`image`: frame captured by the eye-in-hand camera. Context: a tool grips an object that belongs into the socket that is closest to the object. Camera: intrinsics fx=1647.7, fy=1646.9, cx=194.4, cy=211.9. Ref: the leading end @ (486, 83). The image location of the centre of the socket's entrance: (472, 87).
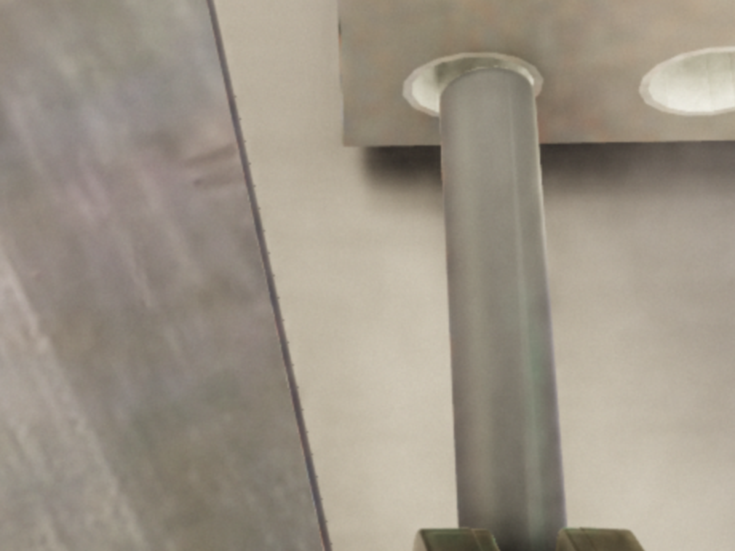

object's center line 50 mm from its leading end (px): (513, 488)
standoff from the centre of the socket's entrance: 1 mm
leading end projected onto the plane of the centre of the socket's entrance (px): (486, 79)
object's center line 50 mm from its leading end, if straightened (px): (508, 490)
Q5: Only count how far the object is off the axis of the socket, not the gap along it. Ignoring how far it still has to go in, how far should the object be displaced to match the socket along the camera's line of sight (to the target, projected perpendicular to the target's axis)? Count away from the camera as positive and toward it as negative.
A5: +2 mm
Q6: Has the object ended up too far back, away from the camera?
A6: No
